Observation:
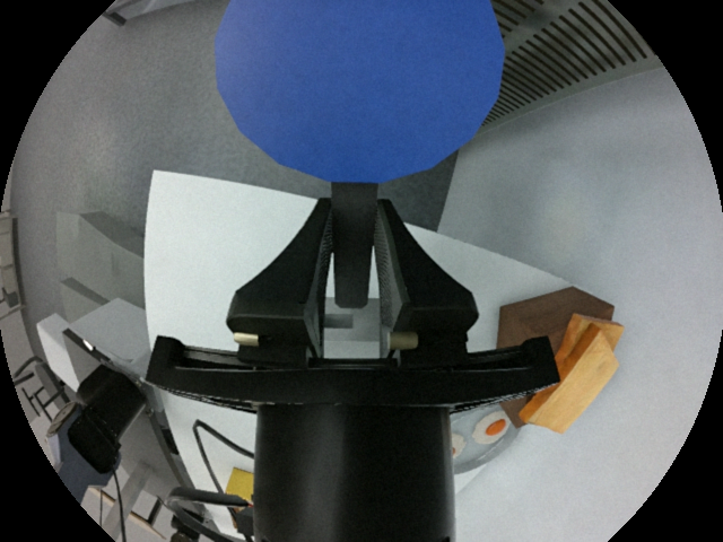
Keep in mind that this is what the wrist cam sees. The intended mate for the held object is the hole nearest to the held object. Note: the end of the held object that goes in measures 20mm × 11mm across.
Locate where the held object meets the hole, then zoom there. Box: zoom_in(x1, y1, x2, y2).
zoom_in(270, 210, 410, 350)
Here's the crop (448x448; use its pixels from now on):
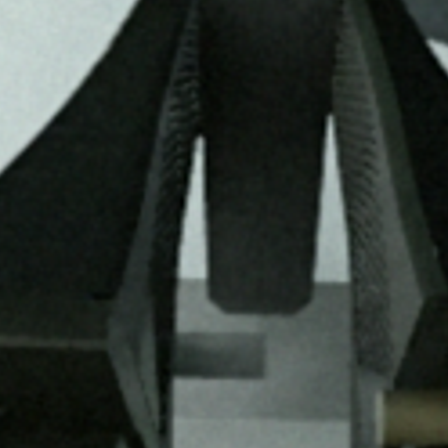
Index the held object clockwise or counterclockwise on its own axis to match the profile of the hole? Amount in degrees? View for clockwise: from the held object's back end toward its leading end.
counterclockwise, 0.2 degrees
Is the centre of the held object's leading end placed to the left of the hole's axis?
no
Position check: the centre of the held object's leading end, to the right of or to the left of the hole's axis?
right
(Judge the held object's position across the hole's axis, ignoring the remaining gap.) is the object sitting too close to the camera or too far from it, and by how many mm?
too far from the camera, 2 mm
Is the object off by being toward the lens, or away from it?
Away from the lens, 2 mm.
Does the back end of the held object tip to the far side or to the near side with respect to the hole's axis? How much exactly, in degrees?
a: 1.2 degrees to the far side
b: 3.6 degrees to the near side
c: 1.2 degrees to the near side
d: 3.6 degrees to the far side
d
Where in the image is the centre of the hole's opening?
x=218, y=355
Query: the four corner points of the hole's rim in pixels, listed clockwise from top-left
x=170, y=330, x=267, y=333, x=268, y=380, x=166, y=377
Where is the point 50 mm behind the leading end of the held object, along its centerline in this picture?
x=265, y=98
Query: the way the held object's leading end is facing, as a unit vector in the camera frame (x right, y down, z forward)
[-0.04, 0.75, 0.66]
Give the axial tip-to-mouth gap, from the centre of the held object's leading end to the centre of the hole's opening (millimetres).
15 mm
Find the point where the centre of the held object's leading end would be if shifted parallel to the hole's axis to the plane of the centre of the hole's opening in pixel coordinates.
x=257, y=349
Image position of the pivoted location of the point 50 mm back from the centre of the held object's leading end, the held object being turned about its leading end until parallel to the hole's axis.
x=270, y=110
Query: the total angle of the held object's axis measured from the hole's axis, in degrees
3.7 degrees
